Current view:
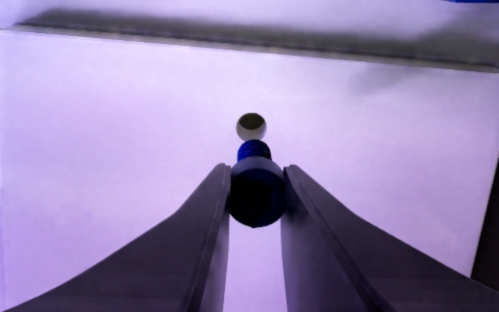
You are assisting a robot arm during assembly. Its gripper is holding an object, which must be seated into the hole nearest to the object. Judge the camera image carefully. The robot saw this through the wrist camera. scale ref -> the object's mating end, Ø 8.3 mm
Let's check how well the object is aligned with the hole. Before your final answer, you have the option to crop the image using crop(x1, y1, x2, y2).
crop(200, 80, 360, 240)
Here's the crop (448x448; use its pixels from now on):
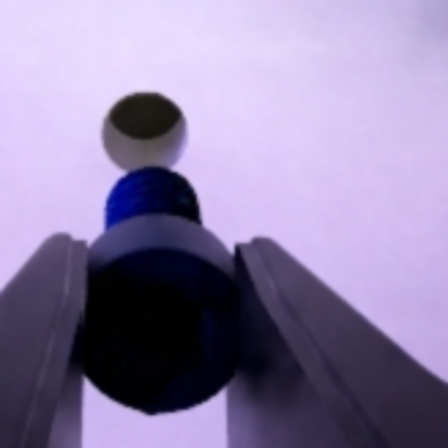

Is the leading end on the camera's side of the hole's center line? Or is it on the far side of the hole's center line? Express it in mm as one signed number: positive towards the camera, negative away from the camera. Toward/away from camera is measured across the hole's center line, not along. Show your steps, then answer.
Leading end at [152, 209], hole at [145, 134]
Gap along the axis ≈ 30.5 mm
Pushed straight in, it lands at [147, 119]
Its miss has a component of 14.7 px towards the camera
Scale that way ≈ 9.2 px/mm
Offset = 14.7 / 9.2 = 1.6 mm
=> +1.6

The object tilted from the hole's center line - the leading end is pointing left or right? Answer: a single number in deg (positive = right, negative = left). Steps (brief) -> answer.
Leading end at [152, 209]
20 mm back along its center line: [154, 292]
If it were straight, that would be at [157, 291]
The difference has a component of 2.4 px left
At about 13.35 px/mm, that's 2.4 / 13.35 = 0.2 mm
Its back end leans asin(0.2 / 20) = 1° that way, so its leading end points right
=> +1

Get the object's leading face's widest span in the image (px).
95 px

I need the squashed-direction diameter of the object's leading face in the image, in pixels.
89 px
